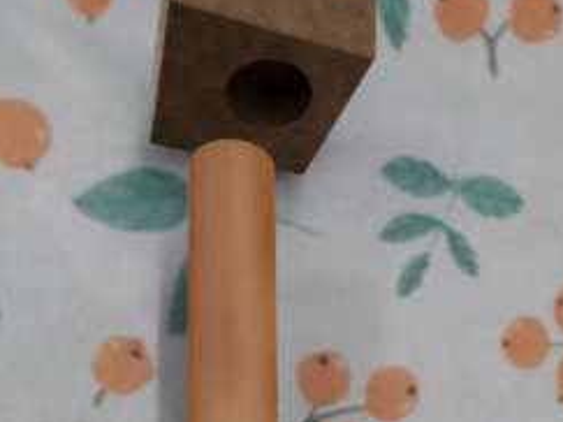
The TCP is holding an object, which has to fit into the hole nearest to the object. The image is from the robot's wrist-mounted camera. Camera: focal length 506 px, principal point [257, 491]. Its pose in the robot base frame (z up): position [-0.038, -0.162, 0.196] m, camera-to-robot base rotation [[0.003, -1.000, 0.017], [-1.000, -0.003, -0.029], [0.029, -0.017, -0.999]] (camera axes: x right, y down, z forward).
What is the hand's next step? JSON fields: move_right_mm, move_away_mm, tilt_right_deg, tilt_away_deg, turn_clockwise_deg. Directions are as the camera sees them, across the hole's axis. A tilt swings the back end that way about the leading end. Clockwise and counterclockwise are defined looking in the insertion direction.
{"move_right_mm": 11.5, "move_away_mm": 2.9, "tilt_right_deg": -1, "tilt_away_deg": 0, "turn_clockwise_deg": 0}

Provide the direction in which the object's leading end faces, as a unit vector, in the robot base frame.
[1.00, 0.01, 0.01]

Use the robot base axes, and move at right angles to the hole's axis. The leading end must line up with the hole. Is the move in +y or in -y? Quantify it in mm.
-y, 11.6 mm

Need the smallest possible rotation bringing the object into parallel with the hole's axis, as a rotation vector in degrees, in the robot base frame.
[0, 0, -1]
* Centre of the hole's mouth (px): [268, 96]
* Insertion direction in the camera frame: [0.00, -1.00, 0.02]
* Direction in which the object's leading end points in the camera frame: [-0.01, -1.00, 0.01]
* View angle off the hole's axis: 51.0°
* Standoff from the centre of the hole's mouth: 24.4 mm
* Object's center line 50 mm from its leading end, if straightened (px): [231, 327]
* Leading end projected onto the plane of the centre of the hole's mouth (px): [232, 88]
